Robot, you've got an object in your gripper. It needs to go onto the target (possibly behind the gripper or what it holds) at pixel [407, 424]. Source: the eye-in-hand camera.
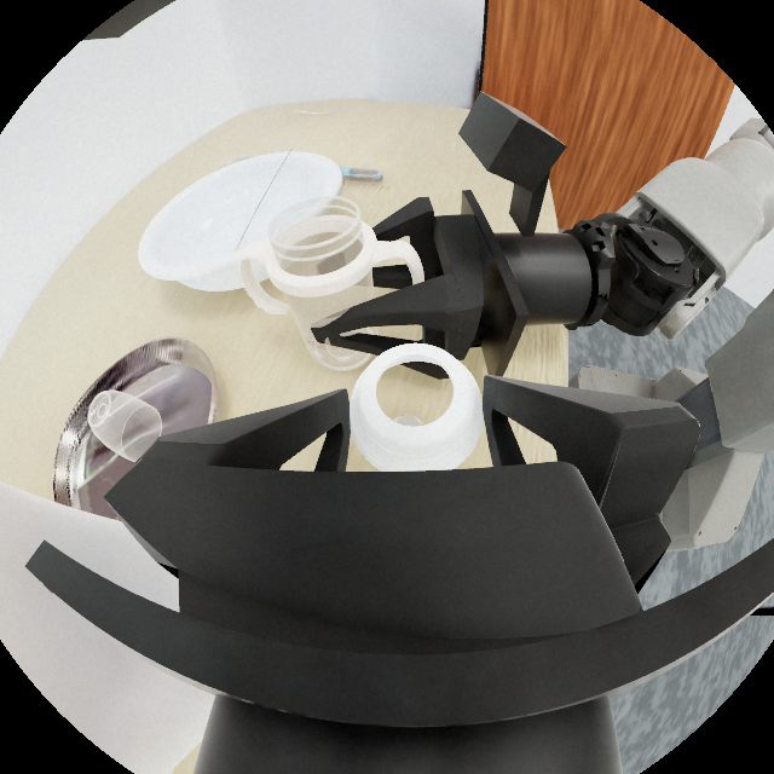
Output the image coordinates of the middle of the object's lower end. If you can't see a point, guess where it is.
(416, 413)
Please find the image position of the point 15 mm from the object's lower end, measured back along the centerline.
(415, 399)
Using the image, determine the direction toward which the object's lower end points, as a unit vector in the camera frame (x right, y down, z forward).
[0.11, 0.42, 0.90]
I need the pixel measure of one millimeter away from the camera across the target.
2.2
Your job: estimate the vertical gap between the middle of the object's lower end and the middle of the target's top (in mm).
16.5
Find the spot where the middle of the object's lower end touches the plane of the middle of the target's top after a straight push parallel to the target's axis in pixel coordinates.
(414, 427)
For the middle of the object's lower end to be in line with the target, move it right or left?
Left
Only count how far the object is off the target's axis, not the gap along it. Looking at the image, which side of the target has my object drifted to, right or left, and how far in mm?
Right, 3.1 mm
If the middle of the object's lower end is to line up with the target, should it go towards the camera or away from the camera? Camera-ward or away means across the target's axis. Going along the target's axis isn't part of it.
Away
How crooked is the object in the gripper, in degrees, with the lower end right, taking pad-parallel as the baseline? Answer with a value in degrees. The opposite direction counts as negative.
0
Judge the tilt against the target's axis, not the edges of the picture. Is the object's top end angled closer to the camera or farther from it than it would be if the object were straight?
It's angled closer to the camera.
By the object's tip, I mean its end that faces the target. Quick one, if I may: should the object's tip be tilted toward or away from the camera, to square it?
Toward
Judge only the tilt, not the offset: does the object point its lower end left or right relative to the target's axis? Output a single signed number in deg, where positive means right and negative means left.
4
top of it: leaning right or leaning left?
left
